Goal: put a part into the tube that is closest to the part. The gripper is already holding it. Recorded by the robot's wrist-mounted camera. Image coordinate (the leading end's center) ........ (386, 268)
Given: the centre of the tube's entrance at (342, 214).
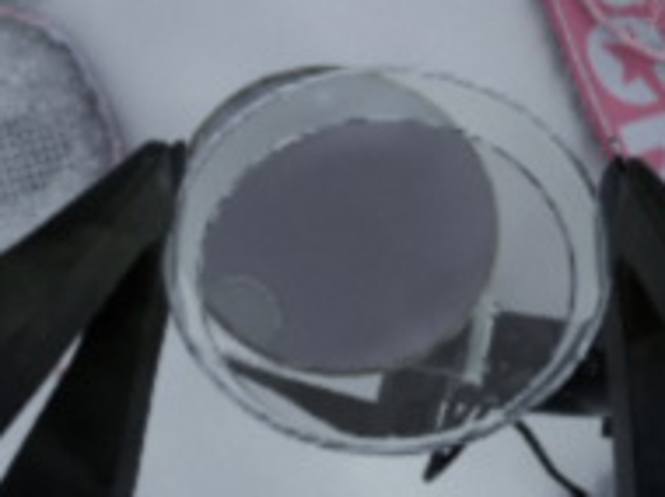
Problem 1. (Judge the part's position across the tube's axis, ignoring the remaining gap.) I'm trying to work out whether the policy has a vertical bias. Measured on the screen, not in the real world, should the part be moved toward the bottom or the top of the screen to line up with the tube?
Top
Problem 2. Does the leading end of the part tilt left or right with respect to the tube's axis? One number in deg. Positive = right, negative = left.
+14
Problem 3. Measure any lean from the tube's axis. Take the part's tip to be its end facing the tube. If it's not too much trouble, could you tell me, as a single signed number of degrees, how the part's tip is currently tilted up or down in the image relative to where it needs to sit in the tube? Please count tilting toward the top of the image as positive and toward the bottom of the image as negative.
-12°
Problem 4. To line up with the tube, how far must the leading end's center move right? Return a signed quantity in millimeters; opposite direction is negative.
-3.8
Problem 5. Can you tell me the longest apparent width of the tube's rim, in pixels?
320 px
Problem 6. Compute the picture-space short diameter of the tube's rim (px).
294 px
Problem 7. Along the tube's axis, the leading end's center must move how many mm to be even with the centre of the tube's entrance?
19.5 mm
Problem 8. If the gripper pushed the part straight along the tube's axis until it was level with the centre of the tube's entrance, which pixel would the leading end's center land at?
(360, 281)
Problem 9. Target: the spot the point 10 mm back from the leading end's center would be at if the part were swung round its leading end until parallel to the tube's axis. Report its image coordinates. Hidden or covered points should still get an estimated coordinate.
(403, 259)
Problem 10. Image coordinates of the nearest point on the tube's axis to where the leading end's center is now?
(365, 191)
